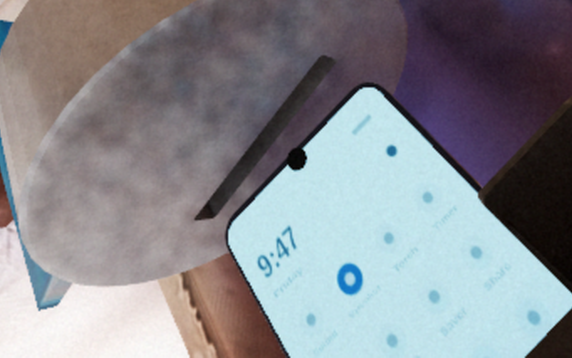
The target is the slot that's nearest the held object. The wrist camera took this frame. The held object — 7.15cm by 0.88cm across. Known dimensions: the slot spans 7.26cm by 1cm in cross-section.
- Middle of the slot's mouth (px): (265,140)
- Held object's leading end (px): (297,151)
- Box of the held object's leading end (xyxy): [222, 78, 368, 222]
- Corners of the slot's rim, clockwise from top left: (321,53), (337,60), (214,218), (191,221)
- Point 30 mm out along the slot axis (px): (314,211)
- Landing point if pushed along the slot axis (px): (281,131)
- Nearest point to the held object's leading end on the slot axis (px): (280,162)

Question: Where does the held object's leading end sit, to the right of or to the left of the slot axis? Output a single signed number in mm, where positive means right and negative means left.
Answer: 6.2

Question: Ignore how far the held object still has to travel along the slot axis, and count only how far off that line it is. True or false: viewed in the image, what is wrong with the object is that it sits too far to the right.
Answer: True

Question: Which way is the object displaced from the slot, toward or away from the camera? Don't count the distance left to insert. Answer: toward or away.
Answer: away

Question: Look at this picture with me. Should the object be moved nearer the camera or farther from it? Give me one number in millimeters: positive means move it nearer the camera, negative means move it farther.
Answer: +1.9 mm

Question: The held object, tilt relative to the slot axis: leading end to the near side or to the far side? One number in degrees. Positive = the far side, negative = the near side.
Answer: -4

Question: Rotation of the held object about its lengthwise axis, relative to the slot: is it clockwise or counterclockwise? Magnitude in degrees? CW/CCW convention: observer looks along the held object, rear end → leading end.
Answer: Clockwise, 8°
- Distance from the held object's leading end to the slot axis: 6.5 mm
